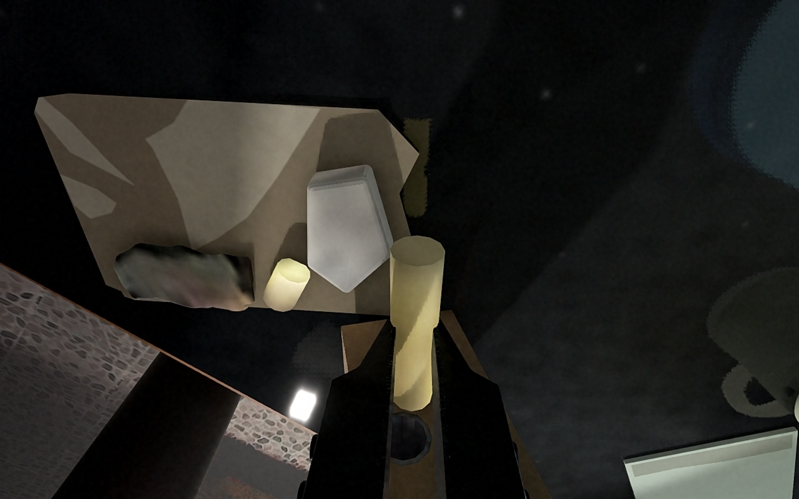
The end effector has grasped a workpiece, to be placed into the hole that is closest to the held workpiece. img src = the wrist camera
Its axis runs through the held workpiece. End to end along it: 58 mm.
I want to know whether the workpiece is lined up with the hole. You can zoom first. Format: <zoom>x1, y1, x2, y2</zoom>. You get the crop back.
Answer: <zoom>270, 219, 550, 499</zoom>
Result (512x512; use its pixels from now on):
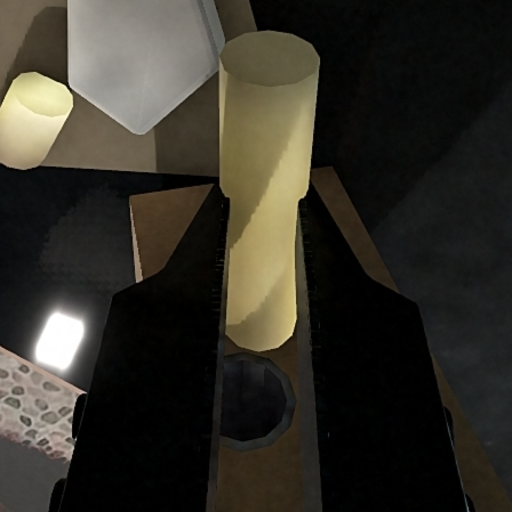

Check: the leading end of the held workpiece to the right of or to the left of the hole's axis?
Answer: Right

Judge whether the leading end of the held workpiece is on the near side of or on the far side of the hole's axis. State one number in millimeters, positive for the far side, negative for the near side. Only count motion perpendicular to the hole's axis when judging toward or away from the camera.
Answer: 3.0

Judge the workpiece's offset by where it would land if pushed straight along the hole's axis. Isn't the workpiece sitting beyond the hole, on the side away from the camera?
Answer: Yes

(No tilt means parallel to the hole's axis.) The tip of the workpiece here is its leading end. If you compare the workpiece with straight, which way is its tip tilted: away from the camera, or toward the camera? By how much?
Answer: Away from the camera, 2.1 degrees

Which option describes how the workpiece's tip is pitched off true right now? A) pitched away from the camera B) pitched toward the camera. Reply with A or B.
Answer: A

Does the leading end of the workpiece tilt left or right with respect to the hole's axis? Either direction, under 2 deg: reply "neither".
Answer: neither

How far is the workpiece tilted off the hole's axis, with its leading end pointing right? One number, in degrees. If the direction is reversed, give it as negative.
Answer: 0.6

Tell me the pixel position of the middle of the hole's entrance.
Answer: (243, 398)

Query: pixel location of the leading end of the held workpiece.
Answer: (258, 317)

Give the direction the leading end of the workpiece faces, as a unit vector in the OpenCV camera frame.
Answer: [-0.01, 0.83, 0.56]

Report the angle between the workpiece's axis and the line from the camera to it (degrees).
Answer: 35.9

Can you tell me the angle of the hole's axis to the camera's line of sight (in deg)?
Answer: 32.3

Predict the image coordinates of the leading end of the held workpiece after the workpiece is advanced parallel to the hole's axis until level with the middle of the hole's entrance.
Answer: (254, 385)
